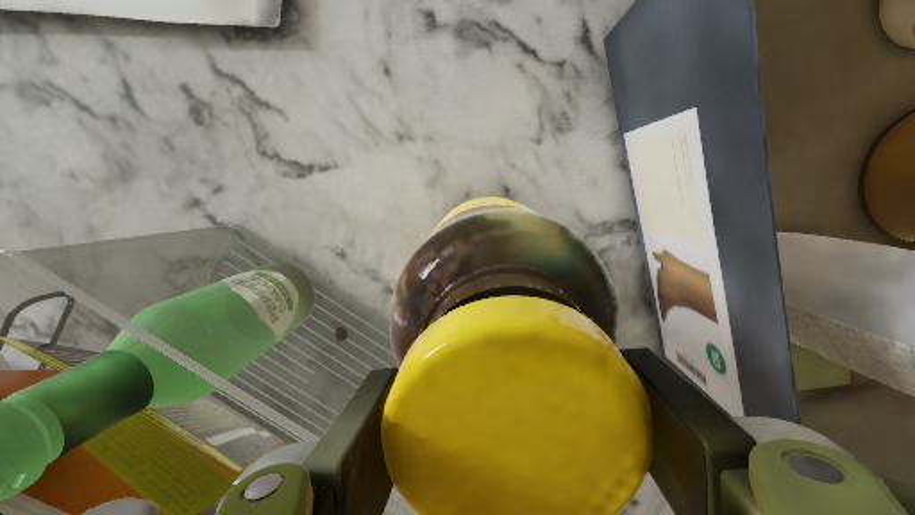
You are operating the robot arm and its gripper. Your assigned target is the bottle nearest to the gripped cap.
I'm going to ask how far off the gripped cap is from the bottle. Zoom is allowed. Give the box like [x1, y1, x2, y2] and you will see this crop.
[340, 155, 700, 515]
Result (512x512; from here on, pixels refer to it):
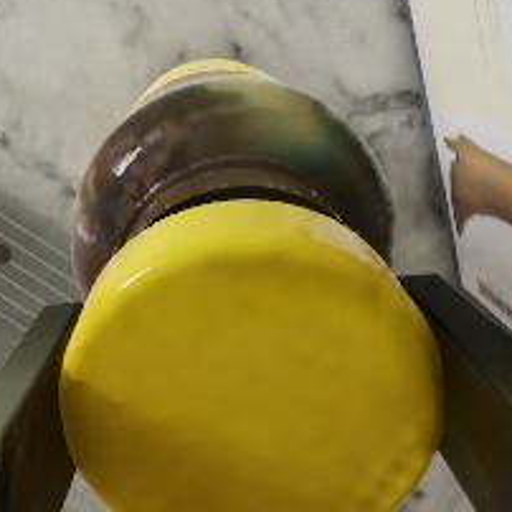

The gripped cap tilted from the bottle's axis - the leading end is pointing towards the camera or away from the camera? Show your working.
Leading end at (241, 353)
10 mm back along its center line: (247, 397)
If it were straight, that would be at (247, 393)
The difference has a component of 3.7 px away from the camera
At about 5.85 px/mm, that's 3.7 / 5.85 = 0.6 mm
Its rear end leans asin(0.6 / 10) = 3° that way, so its leading end points towards the camera
=> Towards

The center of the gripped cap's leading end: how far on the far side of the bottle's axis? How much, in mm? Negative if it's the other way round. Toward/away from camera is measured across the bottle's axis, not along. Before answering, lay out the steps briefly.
Leading end at (241, 353), bottle at (240, 316)
Gap along the axis ≈ 6.5 mm
Pushed straight on, it lands at (238, 332)
Its miss has a component of 15.7 px away from the camera
Scale that way ≈ 5.0 px/mm
Offset = 15.7 / 5.0 = 3.1 mm
=> 3.1

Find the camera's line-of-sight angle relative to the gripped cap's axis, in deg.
38

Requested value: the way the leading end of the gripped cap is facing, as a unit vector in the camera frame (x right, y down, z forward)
[0.05, -0.26, 0.96]

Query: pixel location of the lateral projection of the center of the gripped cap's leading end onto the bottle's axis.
(243, 336)
